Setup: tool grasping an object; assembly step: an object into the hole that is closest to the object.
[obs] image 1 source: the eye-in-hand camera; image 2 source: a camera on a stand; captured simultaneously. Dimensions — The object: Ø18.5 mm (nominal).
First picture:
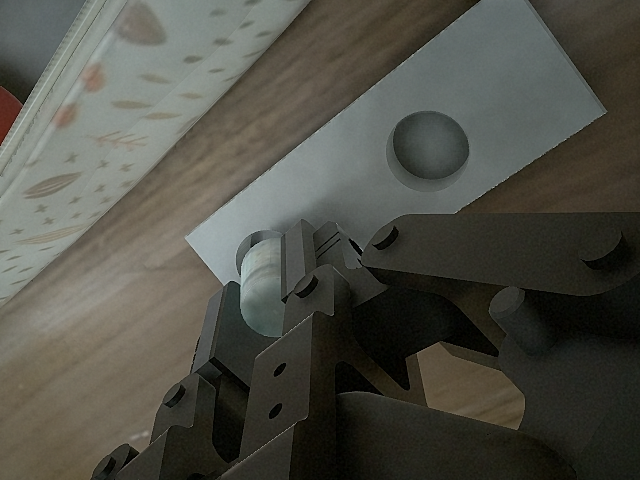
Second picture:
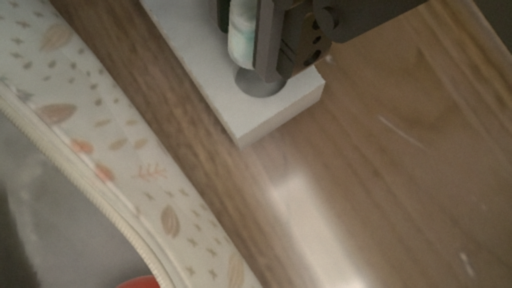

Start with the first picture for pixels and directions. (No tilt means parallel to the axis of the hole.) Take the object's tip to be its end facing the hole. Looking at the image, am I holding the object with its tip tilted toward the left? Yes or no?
Yes
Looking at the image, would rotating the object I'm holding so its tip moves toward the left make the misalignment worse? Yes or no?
Yes
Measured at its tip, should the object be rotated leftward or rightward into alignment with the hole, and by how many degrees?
Rightward, 16°
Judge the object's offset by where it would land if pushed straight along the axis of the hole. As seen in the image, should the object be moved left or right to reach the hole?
Left
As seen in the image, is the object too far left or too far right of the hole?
Too far right
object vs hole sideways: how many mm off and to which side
4.7 mm, right
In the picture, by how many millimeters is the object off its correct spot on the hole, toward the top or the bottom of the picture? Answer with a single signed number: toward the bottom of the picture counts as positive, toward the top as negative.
-2.1 mm
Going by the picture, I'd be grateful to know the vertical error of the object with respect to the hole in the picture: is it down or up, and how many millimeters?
Up, 2.1 mm
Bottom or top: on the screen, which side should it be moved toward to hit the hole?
bottom
